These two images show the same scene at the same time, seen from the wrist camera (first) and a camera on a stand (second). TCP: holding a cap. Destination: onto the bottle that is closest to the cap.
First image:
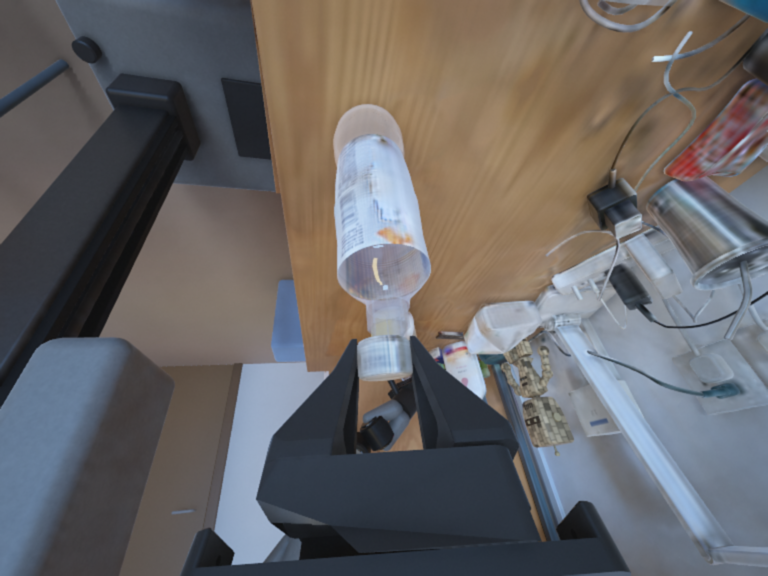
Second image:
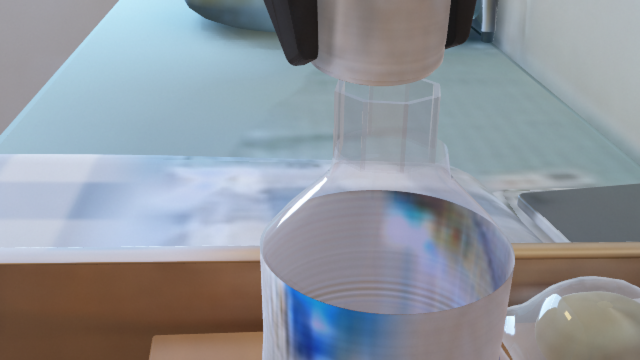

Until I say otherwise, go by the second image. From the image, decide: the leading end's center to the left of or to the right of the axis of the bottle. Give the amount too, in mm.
3.7 mm left

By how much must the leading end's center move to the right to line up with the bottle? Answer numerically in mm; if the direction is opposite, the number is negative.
3.7

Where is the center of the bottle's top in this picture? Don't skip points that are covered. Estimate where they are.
(388, 87)

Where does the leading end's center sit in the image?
(372, 59)

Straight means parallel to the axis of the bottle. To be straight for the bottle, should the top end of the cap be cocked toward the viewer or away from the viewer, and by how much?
Away from the viewer, 9°

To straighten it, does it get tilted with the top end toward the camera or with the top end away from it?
Top away

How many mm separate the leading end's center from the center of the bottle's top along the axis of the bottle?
6.6 mm

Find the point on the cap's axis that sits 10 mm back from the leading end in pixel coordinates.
(376, 14)

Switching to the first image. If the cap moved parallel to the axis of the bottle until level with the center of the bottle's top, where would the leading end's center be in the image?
(381, 330)

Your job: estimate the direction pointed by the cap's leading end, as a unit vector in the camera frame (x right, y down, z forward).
[-0.09, -0.91, 0.41]

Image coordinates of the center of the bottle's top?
(389, 329)

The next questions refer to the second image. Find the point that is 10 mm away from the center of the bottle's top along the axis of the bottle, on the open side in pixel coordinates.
(390, 41)

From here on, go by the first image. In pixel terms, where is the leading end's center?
(382, 341)

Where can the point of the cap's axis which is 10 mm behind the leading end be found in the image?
(384, 359)

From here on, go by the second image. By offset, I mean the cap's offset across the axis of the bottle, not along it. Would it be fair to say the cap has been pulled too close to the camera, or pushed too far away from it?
pulled

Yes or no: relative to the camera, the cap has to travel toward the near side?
No

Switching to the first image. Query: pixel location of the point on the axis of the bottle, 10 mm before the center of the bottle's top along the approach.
(391, 345)

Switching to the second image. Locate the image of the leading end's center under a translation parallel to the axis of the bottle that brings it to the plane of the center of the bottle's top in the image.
(370, 89)
